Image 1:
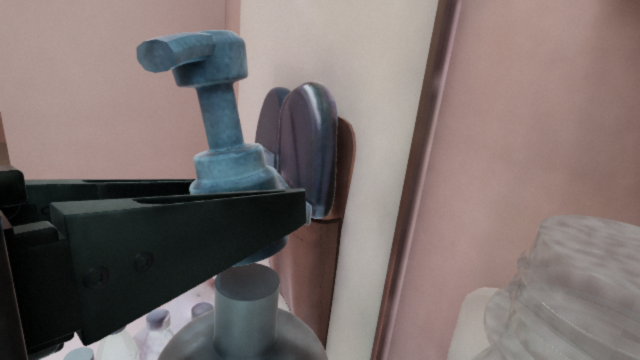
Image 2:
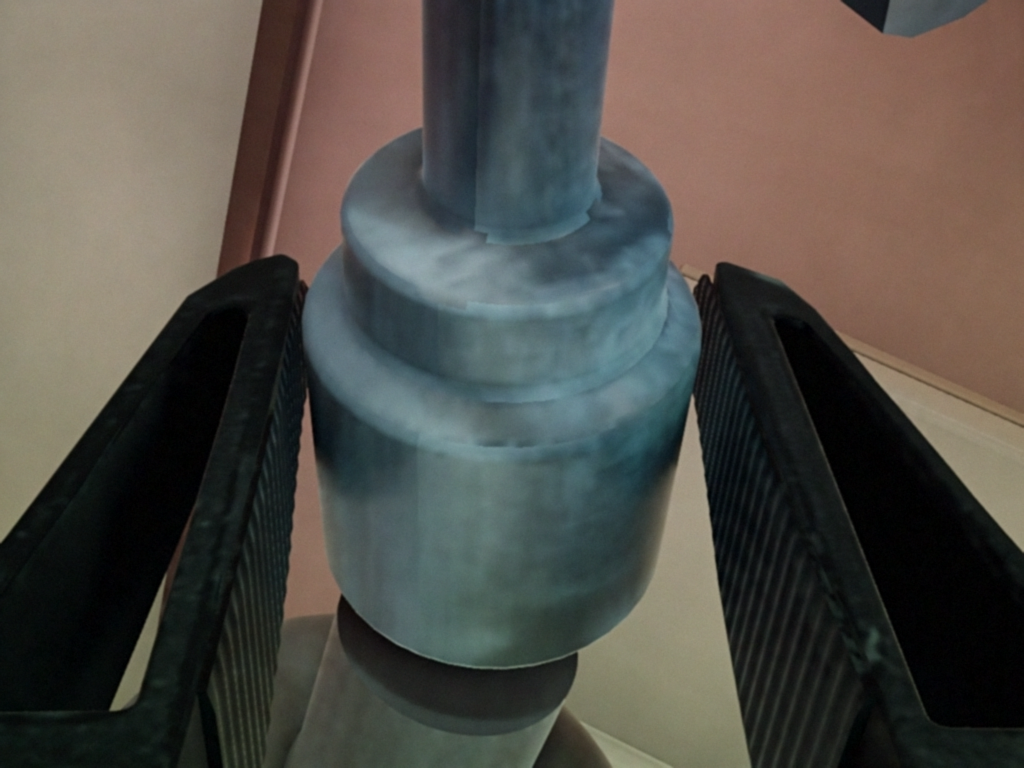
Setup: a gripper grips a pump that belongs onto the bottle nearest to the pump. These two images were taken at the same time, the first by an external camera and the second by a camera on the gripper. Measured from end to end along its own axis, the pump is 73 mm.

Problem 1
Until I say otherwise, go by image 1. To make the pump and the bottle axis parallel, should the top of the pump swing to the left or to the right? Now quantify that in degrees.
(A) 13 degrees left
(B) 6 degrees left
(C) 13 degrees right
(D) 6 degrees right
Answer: C
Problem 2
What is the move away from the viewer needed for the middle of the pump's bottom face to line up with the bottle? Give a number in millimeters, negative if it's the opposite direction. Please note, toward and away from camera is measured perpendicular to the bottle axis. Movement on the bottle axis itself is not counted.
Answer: -0.5
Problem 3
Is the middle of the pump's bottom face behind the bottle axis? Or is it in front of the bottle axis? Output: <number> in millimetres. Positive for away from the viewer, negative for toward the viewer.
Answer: 0.5
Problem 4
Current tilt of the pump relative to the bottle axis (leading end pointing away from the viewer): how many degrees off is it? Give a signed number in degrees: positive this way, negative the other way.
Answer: -8
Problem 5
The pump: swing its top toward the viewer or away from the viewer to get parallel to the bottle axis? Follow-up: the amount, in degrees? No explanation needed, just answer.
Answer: Toward, 8 degrees
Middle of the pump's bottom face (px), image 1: [248, 247]
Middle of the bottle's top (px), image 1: [247, 280]
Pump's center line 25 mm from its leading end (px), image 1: [234, 180]
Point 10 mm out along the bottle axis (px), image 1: [248, 257]
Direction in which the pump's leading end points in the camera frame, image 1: [0.14, 0.96, 0.25]
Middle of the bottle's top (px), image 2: [460, 629]
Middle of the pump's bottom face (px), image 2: [492, 528]
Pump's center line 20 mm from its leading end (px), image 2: [500, 364]
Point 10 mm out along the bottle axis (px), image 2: [487, 559]
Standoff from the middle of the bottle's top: 13.7 mm
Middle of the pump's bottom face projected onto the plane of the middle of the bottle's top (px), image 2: [454, 628]
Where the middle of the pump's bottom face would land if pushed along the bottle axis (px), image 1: [246, 279]
